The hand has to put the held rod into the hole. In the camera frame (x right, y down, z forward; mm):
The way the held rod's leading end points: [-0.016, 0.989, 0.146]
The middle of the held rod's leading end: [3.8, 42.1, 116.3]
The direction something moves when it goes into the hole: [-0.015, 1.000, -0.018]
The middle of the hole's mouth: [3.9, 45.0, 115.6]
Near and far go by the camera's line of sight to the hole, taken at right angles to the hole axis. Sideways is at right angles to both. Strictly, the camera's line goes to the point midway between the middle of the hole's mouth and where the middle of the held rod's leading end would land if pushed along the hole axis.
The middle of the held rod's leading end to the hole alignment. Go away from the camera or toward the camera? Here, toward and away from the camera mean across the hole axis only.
Toward
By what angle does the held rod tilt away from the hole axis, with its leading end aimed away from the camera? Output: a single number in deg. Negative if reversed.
+9
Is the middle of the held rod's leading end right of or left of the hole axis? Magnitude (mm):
0.2 mm left
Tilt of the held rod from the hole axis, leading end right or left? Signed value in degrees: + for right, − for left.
0
